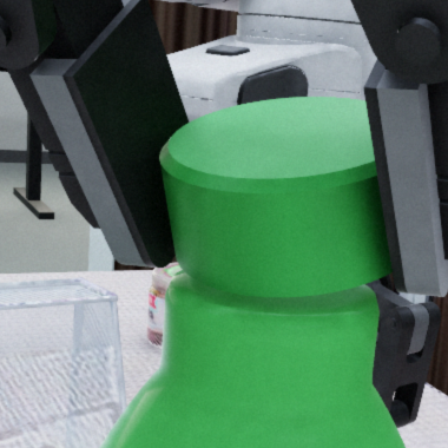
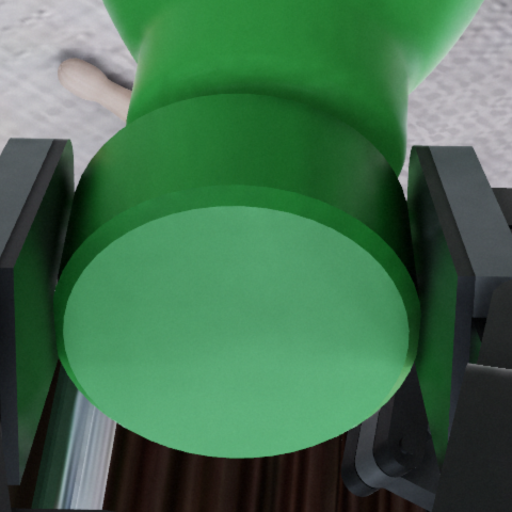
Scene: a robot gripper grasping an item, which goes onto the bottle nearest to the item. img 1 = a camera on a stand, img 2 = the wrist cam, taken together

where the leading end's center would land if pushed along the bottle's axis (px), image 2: (246, 178)
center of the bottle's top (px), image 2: (263, 159)
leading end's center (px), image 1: (300, 236)
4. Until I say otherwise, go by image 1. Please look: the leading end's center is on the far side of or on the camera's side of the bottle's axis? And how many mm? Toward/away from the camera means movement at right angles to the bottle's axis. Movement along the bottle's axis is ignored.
far side, 3.1 mm
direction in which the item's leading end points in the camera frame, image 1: [0.05, 0.89, 0.46]
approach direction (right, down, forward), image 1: [-0.11, 0.97, 0.23]
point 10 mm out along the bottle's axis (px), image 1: (280, 225)
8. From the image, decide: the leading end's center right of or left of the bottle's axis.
right
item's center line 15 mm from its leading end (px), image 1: (292, 148)
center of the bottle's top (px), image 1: (275, 286)
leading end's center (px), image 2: (239, 232)
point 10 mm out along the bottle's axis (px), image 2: (255, 230)
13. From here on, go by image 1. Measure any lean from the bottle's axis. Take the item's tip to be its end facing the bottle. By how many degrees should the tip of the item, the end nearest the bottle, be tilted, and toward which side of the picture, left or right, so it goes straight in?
10° to the left
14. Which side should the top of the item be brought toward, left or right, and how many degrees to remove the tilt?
Right, 10°
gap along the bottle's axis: 7.8 mm
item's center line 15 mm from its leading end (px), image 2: (236, 323)
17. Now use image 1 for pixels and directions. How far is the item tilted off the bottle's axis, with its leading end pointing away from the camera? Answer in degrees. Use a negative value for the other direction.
14
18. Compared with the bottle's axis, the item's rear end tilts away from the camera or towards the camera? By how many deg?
towards, 14°
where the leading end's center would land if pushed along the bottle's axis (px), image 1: (296, 283)
